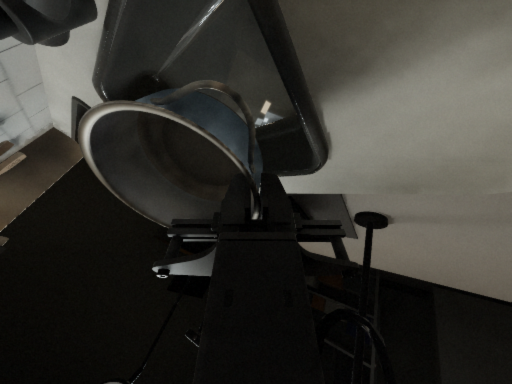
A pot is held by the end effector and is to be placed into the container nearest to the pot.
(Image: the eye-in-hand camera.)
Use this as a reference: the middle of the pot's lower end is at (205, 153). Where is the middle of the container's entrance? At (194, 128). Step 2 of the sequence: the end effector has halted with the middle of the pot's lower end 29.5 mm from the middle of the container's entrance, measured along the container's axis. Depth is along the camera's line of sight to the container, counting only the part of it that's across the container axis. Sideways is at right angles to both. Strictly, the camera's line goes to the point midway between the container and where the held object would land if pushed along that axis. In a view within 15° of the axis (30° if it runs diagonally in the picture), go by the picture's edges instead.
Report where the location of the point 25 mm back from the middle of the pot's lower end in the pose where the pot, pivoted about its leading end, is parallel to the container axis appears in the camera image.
(190, 174)
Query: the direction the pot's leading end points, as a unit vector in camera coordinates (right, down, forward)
[0.19, -0.71, 0.68]
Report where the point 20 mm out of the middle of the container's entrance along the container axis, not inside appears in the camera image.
(183, 141)
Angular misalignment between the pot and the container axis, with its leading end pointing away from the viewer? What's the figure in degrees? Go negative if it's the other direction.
19
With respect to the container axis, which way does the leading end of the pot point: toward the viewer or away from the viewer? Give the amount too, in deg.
19° away
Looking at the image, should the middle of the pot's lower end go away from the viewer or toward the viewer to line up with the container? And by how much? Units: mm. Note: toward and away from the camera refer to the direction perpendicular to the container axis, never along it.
26.0 mm away
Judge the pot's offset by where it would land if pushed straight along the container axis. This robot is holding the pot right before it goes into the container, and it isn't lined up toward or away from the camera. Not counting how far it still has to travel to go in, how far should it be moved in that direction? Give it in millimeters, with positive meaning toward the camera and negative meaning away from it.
-26.0 mm
